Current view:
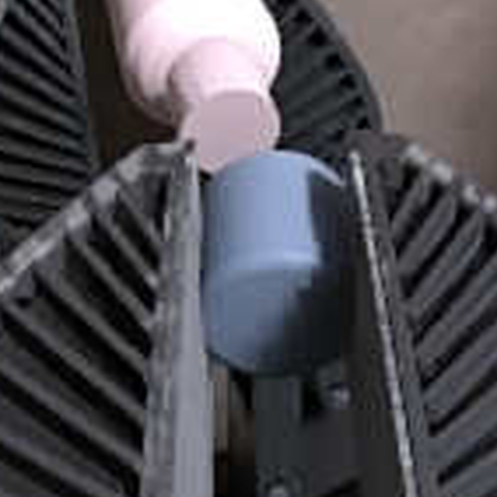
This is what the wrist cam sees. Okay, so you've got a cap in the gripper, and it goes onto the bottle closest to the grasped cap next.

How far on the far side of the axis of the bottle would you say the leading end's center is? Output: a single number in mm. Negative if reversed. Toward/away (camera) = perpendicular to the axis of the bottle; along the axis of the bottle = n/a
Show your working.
Leading end at (273, 210), bottle at (230, 133)
Gap along the axis ≈ 16.2 mm
Pushed straight on, it lands at (236, 118)
Its miss has a component of 11.3 px to the near side
Scale that way ≈ 7.19 px/mm
Offset = 11.3 / 7.19 = 1.6 mm
=> -1.6
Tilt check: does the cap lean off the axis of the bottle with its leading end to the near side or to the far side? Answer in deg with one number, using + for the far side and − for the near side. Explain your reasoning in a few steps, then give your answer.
If it were straight, the cap would be seen about 43° from end-on
It's seen about 39° from end-on
Its tail end leans 43 - 39 = 4° to the near side, so its leading end points to the far side
=> 4
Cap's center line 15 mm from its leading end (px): (279, 324)
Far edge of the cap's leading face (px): (293, 265)
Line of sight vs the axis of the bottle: 37 deg
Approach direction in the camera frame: [-0.26, -0.66, 0.71]
